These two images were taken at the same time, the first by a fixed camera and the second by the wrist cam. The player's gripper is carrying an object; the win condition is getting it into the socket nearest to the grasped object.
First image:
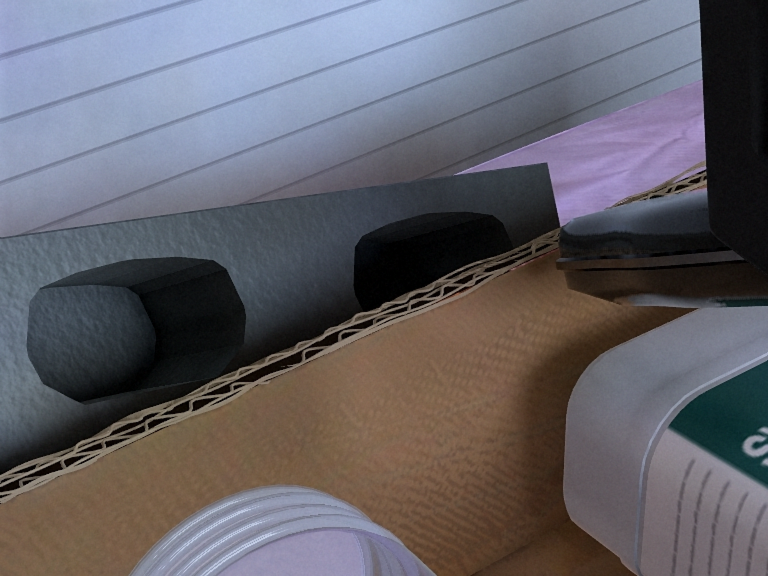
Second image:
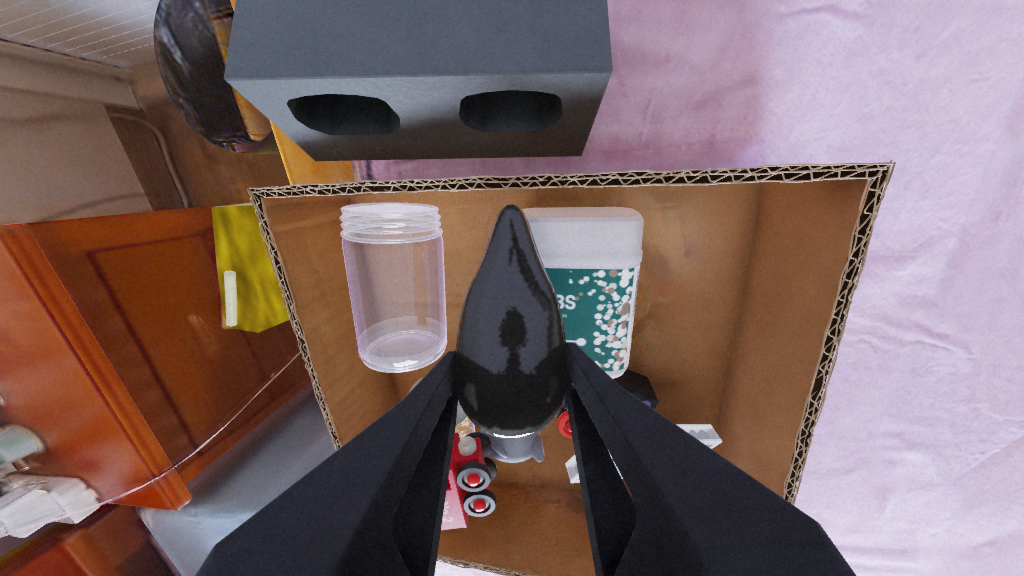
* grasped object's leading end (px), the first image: (565, 260)
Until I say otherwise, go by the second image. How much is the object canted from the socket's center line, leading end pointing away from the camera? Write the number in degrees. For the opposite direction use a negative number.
-4.2
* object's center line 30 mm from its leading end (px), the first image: (691, 247)
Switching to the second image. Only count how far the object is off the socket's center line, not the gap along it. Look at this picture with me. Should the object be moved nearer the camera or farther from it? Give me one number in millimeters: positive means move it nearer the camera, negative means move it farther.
+3.6 mm
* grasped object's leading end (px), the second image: (511, 205)
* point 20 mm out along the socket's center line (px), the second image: (511, 159)
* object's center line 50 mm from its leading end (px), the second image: (511, 335)
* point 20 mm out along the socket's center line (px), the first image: (502, 254)
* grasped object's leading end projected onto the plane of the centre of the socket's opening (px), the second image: (510, 119)
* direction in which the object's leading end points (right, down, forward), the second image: [0.00, -1.00, 0.09]
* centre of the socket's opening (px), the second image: (510, 112)
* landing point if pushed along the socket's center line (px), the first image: (441, 288)
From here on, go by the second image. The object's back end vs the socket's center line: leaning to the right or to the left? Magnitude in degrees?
left, 1.0 deg
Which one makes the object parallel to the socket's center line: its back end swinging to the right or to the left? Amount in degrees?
right, 1.0 deg
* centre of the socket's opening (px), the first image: (438, 269)
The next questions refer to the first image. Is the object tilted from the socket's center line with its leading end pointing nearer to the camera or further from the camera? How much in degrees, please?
further, 1.1 deg
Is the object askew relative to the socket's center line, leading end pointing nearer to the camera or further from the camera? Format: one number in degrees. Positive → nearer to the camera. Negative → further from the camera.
-1.1
